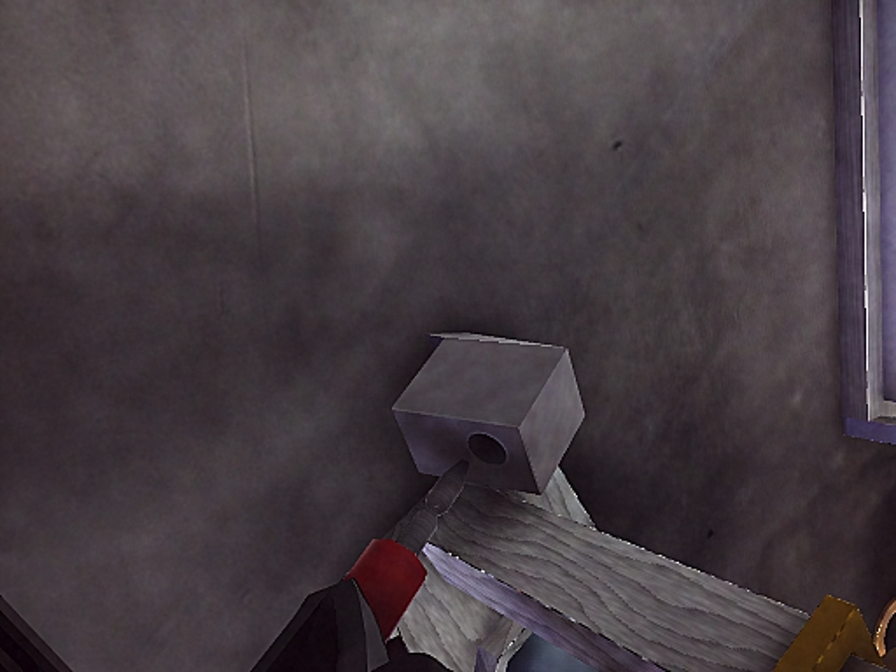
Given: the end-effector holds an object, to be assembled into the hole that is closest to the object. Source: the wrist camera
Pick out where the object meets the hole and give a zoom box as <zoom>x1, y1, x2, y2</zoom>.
<zoom>360, 390, 540, 570</zoom>
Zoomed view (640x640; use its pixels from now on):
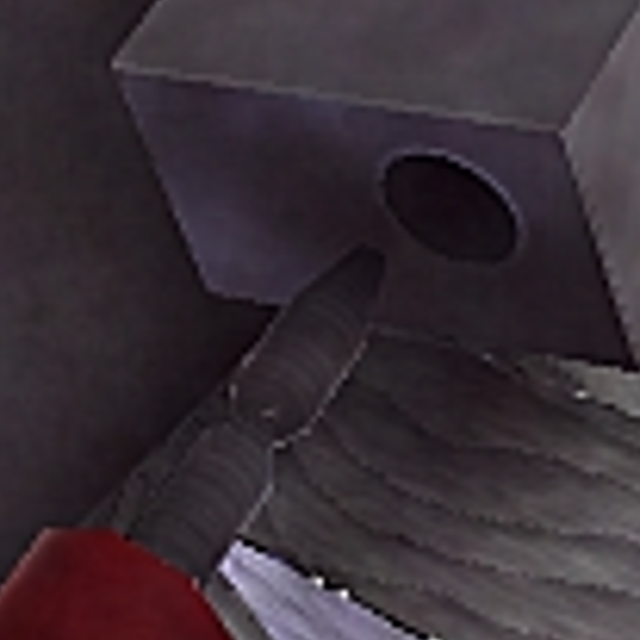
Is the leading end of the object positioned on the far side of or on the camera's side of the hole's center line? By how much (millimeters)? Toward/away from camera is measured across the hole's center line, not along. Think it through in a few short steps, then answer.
Leading end at [371, 256], hole at [449, 209]
Gap along the axis ≈ 1.3 mm
Pushed straight in, it lands at [380, 242]
Its miss has a component of 65.6 px away from the camera
Scale that way ≈ 8.43 px/mm
Offset = 65.6 / 8.43 = 7.8 mm
Final answer: 7.8 mm to the far side
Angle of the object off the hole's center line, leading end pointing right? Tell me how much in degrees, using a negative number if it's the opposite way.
1
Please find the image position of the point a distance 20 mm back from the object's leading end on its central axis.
[230, 465]
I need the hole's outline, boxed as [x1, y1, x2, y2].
[382, 153, 518, 264]
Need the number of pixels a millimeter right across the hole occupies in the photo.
15.0
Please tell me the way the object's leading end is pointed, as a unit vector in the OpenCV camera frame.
[0.47, -0.58, 0.67]
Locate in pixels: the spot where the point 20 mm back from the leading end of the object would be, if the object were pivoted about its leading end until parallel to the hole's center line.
[232, 473]
